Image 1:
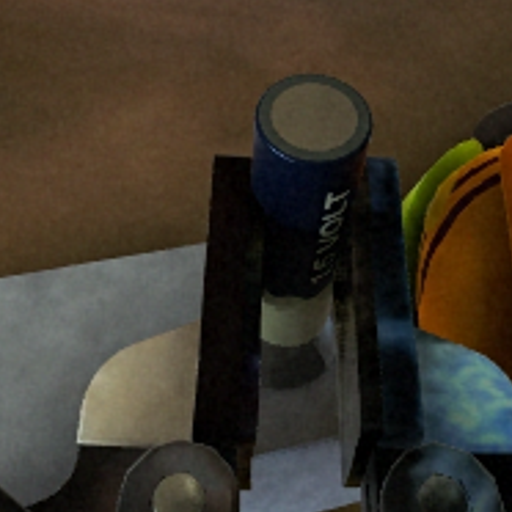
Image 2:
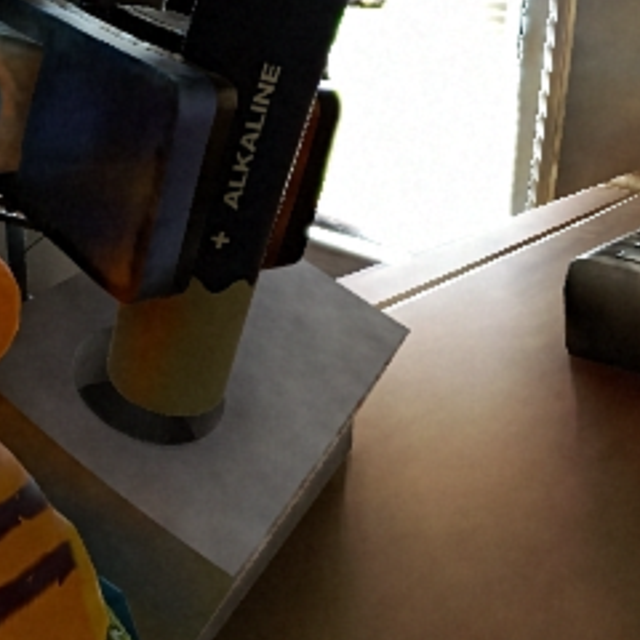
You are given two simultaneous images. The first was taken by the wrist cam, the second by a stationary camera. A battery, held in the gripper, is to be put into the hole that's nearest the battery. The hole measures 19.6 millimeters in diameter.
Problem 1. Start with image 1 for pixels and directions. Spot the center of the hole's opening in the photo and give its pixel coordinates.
(276, 335)
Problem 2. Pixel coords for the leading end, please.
(285, 309)
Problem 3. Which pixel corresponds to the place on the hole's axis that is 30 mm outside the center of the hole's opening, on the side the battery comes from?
(295, 207)
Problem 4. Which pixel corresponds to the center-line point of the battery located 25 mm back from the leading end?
(297, 229)
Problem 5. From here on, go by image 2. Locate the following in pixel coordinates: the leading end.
(163, 387)
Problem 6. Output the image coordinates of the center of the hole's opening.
(149, 381)
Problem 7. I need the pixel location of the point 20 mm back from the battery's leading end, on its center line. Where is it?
(201, 235)
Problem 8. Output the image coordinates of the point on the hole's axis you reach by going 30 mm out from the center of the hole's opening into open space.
(236, 178)
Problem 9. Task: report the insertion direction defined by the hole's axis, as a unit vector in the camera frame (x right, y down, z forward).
[-0.47, 0.81, 0.35]
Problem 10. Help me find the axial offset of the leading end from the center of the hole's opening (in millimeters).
2.8 mm
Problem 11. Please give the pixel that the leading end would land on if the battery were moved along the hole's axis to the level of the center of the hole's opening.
(157, 402)
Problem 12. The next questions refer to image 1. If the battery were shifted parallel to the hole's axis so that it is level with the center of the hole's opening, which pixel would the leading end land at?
(284, 319)
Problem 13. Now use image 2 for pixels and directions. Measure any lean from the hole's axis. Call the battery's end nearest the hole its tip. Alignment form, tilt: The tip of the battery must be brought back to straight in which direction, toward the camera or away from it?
The tip must be brought back 8° away from the camera.
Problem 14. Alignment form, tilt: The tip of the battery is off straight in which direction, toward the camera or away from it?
The tip is off straight by 8° toward the camera.
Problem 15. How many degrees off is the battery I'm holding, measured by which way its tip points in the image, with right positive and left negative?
8°
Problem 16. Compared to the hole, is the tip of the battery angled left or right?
Right.
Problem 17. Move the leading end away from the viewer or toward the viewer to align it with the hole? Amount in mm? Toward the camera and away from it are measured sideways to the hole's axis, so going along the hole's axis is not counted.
away, 2.9 mm
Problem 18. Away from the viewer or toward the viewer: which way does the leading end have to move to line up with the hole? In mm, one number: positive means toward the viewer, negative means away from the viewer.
-2.9
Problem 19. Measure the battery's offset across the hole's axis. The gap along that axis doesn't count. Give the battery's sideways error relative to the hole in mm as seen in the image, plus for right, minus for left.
+1.8 mm
